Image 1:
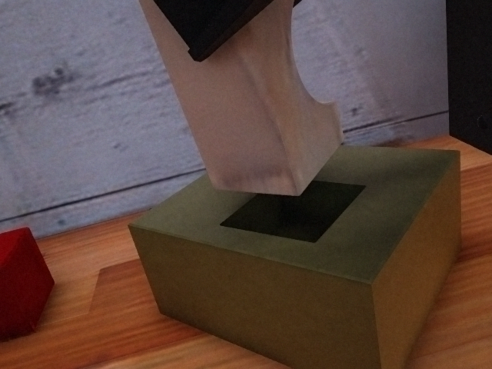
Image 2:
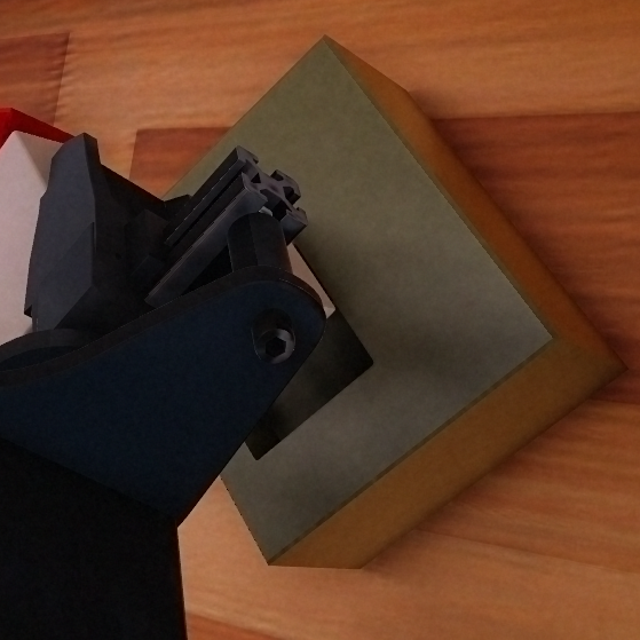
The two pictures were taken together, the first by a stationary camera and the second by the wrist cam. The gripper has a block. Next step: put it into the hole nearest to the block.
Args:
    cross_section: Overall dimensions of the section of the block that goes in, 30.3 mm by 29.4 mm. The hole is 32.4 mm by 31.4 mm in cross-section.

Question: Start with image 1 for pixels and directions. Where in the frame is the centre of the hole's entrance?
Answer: (293, 205)

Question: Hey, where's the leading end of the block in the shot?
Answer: (279, 165)

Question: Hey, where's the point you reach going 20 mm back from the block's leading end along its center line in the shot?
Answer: (260, 104)

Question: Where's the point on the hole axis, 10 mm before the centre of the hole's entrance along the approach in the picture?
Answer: (287, 174)

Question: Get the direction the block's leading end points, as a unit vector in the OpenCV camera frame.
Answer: [0.30, 0.82, 0.48]

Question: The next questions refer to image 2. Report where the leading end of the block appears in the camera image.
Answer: (251, 305)

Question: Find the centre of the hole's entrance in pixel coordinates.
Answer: (274, 352)

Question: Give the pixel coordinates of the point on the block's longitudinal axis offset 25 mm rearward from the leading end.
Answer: (161, 290)

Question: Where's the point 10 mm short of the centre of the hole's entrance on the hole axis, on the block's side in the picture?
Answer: (246, 344)

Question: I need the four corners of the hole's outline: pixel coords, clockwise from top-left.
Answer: (185, 342), (294, 242), (374, 363), (254, 463)

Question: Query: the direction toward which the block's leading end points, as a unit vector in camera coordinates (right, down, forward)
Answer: [0.72, 0.11, 0.68]

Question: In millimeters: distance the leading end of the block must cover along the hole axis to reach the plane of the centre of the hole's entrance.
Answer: 10.1 mm

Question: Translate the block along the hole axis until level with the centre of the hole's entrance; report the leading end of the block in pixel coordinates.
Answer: (278, 314)

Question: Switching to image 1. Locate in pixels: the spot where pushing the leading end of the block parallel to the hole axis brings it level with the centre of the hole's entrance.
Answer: (285, 195)

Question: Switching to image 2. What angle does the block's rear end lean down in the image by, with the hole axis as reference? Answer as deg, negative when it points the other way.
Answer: 6

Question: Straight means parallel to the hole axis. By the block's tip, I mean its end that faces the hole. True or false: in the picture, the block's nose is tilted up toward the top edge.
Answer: True

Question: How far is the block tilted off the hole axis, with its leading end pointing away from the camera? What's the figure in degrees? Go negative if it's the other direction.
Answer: -6

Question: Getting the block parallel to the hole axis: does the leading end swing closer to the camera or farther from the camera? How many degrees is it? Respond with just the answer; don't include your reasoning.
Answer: 6° farther

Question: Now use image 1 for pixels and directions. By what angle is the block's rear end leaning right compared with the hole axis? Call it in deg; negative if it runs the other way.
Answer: -6

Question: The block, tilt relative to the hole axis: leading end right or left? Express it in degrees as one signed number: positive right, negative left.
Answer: 6

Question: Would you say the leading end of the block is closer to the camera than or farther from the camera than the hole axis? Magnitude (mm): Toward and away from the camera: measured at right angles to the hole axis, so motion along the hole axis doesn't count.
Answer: 7.5 mm farther

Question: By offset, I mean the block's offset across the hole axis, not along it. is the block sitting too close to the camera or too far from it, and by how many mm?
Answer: too far from the camera, 7.5 mm
